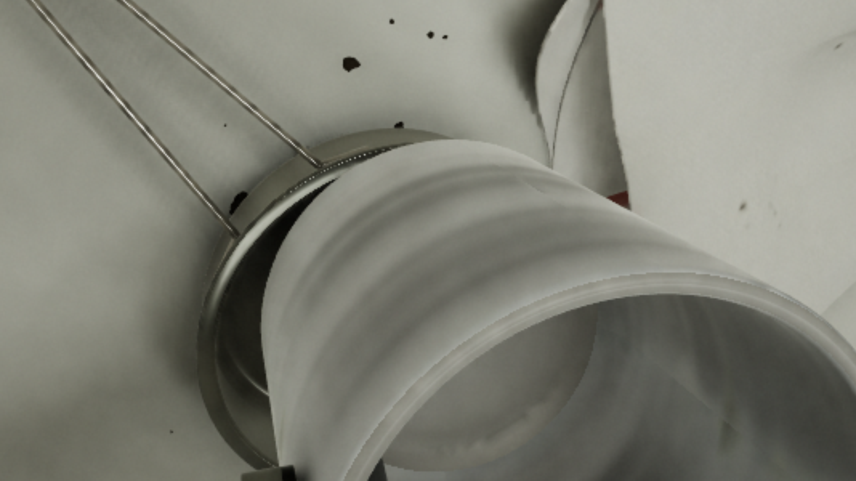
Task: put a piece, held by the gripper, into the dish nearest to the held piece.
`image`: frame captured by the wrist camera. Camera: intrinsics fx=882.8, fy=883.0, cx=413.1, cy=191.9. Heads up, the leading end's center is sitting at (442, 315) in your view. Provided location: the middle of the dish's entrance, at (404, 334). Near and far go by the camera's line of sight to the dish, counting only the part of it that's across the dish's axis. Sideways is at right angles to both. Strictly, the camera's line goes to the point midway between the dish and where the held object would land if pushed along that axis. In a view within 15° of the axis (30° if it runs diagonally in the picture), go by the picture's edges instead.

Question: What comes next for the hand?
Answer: Swing the piece's rear end 12.5° away from the viewer, pivoting on its leading end. Shift the piece 10 mm to the left and 7 mm away from the viewer. Then push it straight in.
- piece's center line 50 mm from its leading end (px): (513, 415)
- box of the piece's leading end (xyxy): [263, 140, 607, 477]
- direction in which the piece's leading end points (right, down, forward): [-0.22, -0.22, 0.95]
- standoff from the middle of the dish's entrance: 11 mm
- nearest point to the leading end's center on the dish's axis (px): (419, 359)
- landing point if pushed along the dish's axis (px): (425, 292)
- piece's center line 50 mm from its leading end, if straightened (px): (541, 455)
